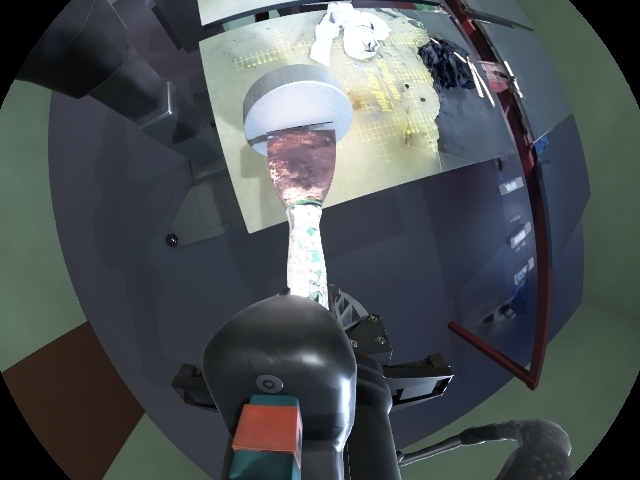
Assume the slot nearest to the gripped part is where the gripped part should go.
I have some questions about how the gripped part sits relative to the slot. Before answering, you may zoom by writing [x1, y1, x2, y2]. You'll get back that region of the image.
[190, 60, 470, 340]
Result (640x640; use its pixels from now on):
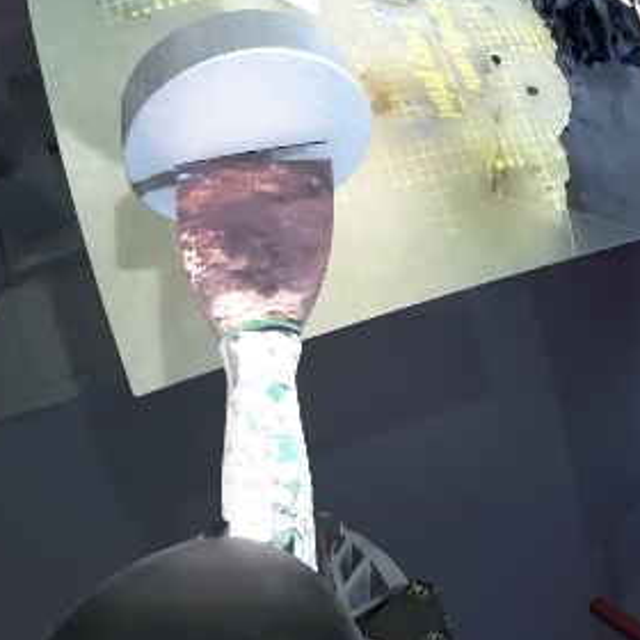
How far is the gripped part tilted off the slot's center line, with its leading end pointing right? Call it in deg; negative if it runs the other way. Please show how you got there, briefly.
Leading end at (253, 161)
50 mm back along its center line: (256, 234)
If it were straight, that would be at (273, 236)
The difference has a component of 16.3 px left
At about 2.16 px/mm, that's 16.3 / 2.16 = 7.5 mm
Its rear end leans asin(7.5 / 50) = 9° that way, so its leading end points right
Answer: 9
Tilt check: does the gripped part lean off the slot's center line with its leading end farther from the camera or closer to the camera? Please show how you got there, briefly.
If it were straight, the gripped part would be seen about 47° from end-on
It's seen about 43° from end-on
Its rear end leans 47 - 43 = 4° closer to the camera, so its leading end points farther from the camera
Answer: farther
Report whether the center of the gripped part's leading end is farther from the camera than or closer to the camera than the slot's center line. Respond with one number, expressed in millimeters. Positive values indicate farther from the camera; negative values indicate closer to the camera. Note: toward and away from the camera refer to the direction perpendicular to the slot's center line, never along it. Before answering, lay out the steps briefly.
Leading end at (253, 161), slot at (251, 152)
Gap along the axis ≈ 7.0 mm
Pushed straight in, it lands at (251, 152)
Its miss has a component of 0.3 px farther from the camera
Scale that way ≈ 1.29 px/mm
Offset = 0.3 / 1.29 = 0.2 mm
Answer: 0.2
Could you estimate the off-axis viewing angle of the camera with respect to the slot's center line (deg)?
46 degrees
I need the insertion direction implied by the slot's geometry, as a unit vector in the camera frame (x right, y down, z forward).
[-0.23, -0.93, 0.29]
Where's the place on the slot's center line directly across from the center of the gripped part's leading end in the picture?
(253, 161)
